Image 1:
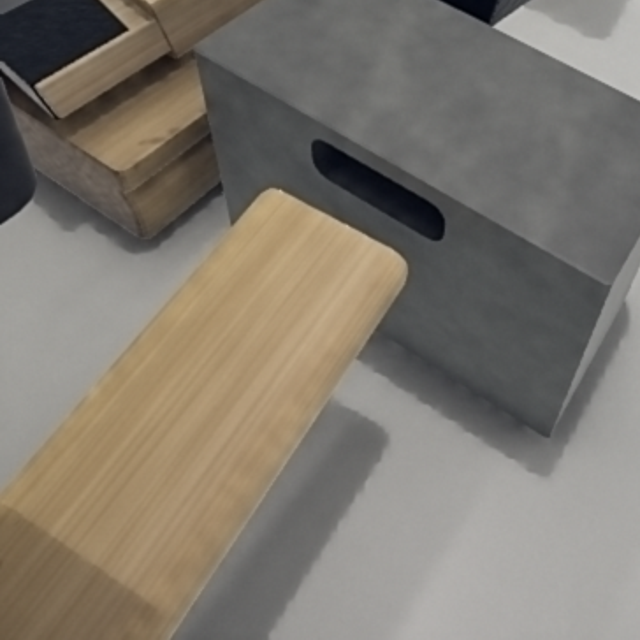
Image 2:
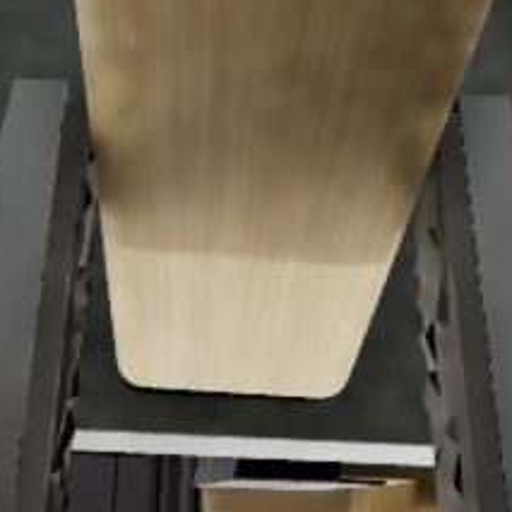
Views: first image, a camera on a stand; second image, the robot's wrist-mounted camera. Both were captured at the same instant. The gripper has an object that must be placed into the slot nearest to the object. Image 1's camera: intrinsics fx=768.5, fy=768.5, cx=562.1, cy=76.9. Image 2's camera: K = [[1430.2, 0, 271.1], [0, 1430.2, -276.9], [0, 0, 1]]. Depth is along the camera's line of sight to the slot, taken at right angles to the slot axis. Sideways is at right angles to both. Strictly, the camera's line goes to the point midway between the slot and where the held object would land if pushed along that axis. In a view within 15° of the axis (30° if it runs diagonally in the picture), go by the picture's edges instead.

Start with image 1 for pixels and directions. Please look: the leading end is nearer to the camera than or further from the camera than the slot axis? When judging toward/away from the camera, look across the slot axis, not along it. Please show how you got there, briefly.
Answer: Leading end at [339, 229], slot at [376, 190]
Gap along the axis ≈ 11.0 mm
Pushed straight in, it lands at [380, 187]
Its miss has a component of 4.7 px nearer to the camera
Scale that way ≈ 2.77 px/mm
Offset = 4.7 / 2.77 = 1.7 mm
=> nearer

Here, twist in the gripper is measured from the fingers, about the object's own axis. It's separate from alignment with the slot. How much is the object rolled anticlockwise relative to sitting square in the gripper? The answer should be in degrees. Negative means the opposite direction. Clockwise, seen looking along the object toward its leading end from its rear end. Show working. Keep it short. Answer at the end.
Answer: Across its leading end, its midline runs from [270, 193] to [410, 267]
Square in the fingers, that would run from [270, 194] to [410, 266]
So it's rolled about 2° clockwise
=> -2

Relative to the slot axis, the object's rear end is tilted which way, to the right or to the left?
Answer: right
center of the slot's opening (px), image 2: [232, 350]
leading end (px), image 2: [233, 352]
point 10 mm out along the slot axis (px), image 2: [240, 341]
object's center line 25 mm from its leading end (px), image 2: [241, 291]
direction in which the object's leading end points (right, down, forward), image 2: [-0.05, 0.61, 0.79]
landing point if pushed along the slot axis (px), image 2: [226, 362]

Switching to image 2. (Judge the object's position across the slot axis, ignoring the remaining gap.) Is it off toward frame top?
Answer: No
